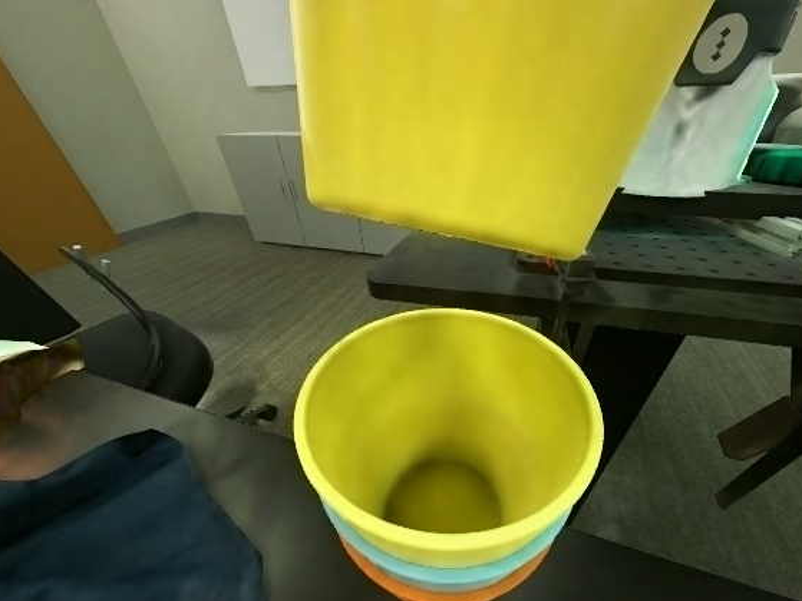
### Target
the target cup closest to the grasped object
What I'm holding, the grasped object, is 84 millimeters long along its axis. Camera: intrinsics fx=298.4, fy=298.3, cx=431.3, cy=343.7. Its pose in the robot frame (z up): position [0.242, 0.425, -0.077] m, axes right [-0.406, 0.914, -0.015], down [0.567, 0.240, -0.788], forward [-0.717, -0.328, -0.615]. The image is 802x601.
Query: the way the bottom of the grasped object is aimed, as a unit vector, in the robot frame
[0.36, -0.07, -0.93]
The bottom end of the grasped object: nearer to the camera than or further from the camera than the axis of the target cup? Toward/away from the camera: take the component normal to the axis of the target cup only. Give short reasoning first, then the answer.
Bottom at (444, 235), target cup at (445, 382)
Gap along the axis ≈ 37.1 mm
Pushed straight in, it lands at (443, 362)
Its miss has a component of 20.1 px further from the camera
Scale that way ≈ 2.42 px/mm
Offset = 20.1 / 2.42 = 8.3 mm
=> Further
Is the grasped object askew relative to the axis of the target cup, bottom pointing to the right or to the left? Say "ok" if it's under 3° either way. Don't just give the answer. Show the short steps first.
Bottom at (444, 235)
30 mm back along its center line: (478, 65)
If it were straight, that would be at (446, 41)
The difference has a component of 34.4 px to the right
At about 5.88 px/mm, that's 34.4 / 5.88 = 5.9 mm
Its back end leans asin(5.9 / 30) = 11° that way, so its bottom points to the left
=> Left
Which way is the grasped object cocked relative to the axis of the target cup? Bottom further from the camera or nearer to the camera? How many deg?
Nearer, 18°
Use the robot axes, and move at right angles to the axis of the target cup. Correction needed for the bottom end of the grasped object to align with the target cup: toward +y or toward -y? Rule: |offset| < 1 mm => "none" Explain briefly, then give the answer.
Move to the right ≈ 0.8 mm, along [-0.37, 0.93, 0.00]
Move further from the camera ≈ -8.3 mm, along [-0.93, -0.37, 0.00]
y: 0.8 × 0.93 + -8.3 × -0.37 = 3.8 mm
=> +y
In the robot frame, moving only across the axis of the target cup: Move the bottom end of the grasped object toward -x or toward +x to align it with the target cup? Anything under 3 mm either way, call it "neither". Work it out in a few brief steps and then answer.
Move to the right ≈ 0.8 mm, along [-0.37, 0.93, 0.00]
Move further from the camera ≈ -8.3 mm, along [-0.93, -0.37, 0.00]
x: 0.8 × -0.37 + -8.3 × -0.93 = 7.4 mm
=> +x
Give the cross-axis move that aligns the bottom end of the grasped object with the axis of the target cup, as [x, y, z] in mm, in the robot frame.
[7.4, 3.8, 0.0]
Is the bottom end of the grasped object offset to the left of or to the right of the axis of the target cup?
Left
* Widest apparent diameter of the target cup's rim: 286 px
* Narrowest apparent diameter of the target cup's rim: 220 px
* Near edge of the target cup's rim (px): (444, 534)
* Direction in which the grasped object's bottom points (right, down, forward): [-0.19, 0.92, 0.34]
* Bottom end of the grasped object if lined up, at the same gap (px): (448, 248)
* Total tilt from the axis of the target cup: 21°
